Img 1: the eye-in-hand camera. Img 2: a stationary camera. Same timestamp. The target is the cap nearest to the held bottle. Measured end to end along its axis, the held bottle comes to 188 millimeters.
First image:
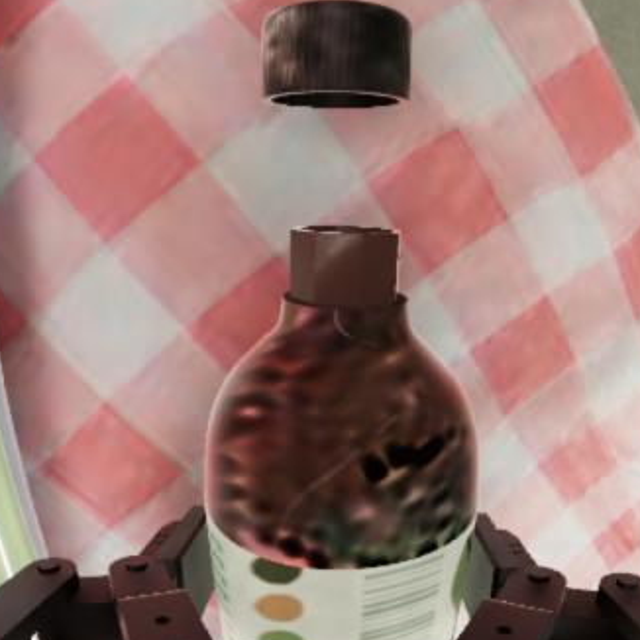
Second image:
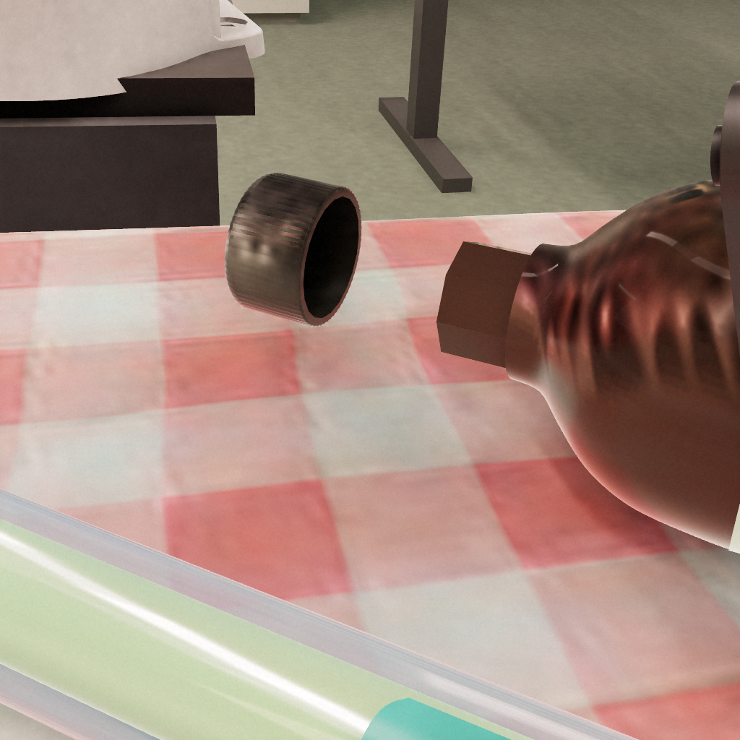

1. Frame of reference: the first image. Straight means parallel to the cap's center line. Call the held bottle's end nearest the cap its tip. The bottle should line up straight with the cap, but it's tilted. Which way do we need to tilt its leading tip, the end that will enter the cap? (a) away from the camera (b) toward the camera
b
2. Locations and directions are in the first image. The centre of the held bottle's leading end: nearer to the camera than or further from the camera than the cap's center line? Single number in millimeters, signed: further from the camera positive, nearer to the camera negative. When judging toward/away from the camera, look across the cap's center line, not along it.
4.4
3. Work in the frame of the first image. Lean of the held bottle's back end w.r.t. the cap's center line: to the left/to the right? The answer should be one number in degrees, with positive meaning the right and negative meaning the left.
-1
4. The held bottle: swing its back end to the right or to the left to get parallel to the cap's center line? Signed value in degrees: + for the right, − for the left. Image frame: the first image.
1
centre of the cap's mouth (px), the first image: (335, 100)
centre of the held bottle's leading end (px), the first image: (346, 228)
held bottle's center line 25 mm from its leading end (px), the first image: (344, 345)
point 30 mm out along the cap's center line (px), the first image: (333, 250)
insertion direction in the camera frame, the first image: [0.02, -0.93, -0.38]
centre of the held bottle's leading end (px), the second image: (459, 296)
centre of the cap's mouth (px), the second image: (332, 258)
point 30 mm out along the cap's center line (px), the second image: (473, 292)
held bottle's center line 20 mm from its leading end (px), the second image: (557, 318)
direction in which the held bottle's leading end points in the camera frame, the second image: [-0.90, -0.23, 0.36]
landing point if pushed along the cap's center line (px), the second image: (339, 267)
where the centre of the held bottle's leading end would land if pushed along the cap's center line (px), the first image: (349, 103)
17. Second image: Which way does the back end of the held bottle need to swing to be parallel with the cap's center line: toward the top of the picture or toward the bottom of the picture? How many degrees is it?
1° down
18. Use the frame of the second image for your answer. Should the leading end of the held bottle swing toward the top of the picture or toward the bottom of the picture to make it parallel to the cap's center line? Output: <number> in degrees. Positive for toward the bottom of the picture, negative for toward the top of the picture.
-1
